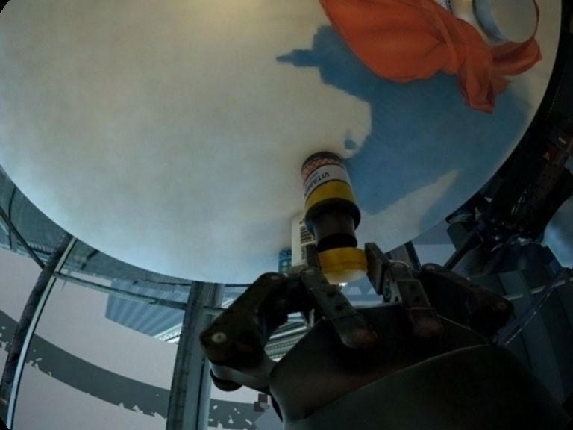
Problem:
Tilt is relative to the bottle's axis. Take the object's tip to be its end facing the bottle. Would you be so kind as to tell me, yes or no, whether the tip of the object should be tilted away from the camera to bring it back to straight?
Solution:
Yes
